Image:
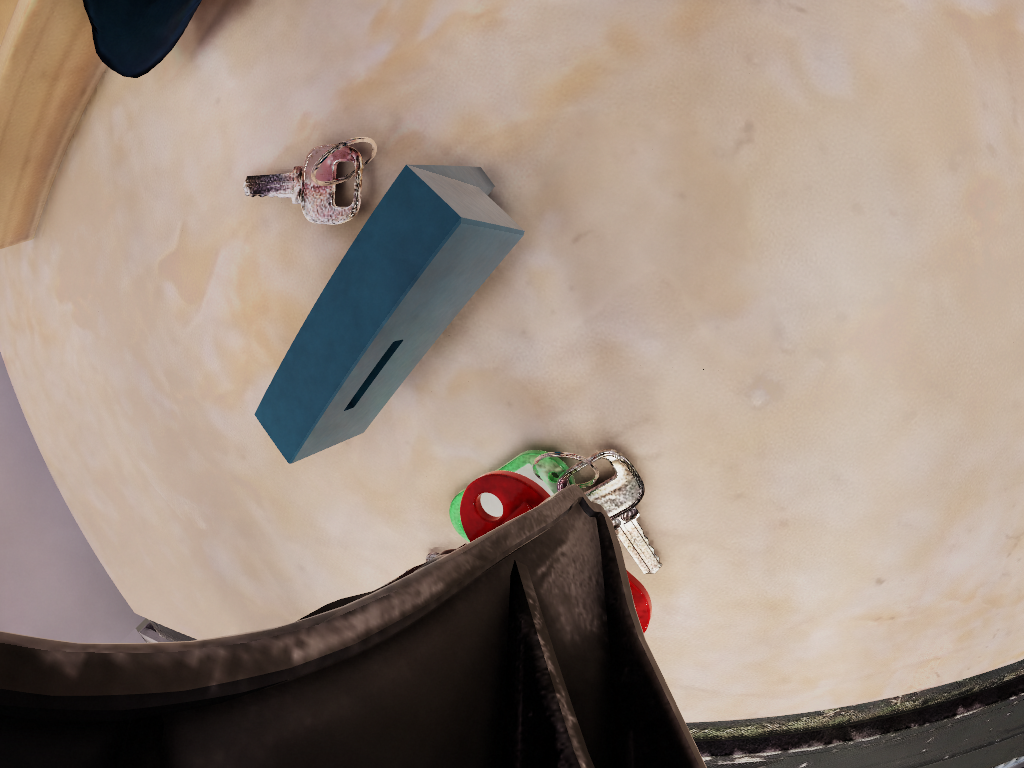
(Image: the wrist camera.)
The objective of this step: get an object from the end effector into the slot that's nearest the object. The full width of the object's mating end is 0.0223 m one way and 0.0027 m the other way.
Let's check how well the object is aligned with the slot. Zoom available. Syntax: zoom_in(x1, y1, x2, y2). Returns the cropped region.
zoom_in(270, 310, 630, 670)
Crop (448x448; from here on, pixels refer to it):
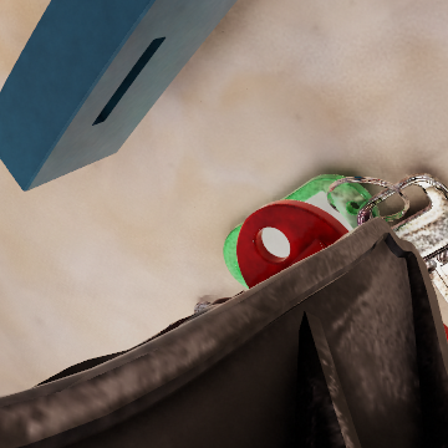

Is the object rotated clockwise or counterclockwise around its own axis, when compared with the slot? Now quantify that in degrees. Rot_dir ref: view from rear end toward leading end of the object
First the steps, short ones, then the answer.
Across its leading end, its midline runs from (233, 233) to (265, 196)
Matched to the slot, that would run from (233, 234) to (266, 196)
So it's rolled about 1° counterclockwise
Final answer: 1° counterclockwise

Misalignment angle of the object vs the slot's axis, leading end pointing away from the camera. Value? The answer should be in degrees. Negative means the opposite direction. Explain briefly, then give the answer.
If it were straight, the object would be seen about 87° from end-on
It's seen about 83° from end-on
Its rear end leans 87 - 83 = 4° closer to the camera, so its leading end points farther from the camera
Final answer: 4

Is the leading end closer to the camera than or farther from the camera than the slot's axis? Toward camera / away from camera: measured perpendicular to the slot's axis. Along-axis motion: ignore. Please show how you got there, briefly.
Leading end at (249, 215), slot at (127, 83)
Gap along the axis ≈ 32.8 mm
Pushed straight in, it lands at (129, 75)
Its miss has a component of 4.4 px closer to the camera
Scale that way ≈ 1.84 px/mm
Offset = 4.4 / 1.84 = 2.4 mm
Final answer: closer

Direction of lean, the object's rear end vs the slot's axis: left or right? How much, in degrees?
3° right

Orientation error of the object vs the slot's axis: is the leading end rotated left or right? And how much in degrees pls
3° left

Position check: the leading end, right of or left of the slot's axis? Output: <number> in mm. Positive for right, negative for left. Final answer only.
1.2

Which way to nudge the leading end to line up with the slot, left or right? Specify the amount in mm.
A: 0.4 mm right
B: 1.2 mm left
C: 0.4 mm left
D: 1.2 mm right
B
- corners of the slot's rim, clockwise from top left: (153, 39), (167, 36), (104, 121), (90, 126)
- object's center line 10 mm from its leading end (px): (291, 257)
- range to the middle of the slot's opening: 11.5 cm
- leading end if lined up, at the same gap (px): (244, 220)
